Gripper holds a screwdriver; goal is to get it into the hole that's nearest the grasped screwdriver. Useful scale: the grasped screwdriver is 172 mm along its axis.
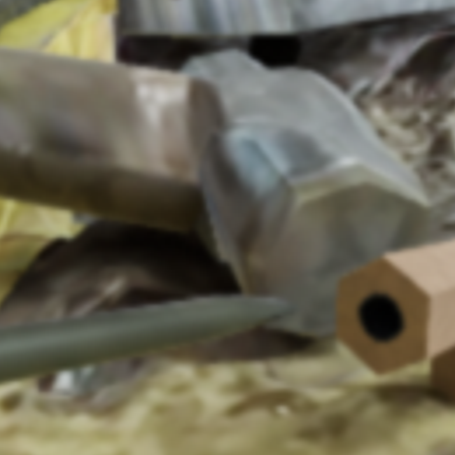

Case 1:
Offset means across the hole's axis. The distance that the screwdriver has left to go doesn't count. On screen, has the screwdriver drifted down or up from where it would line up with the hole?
Up

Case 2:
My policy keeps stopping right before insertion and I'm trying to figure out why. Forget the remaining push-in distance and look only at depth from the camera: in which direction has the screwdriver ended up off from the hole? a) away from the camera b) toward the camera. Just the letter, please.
a

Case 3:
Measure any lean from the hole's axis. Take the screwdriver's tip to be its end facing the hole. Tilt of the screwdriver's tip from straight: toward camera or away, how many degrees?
Away, 8°

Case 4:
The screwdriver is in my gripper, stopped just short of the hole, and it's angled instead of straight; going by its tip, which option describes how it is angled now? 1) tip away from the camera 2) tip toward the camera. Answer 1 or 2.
1

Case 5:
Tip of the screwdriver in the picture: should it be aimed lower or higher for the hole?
higher

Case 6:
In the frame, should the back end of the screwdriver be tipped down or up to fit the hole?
down
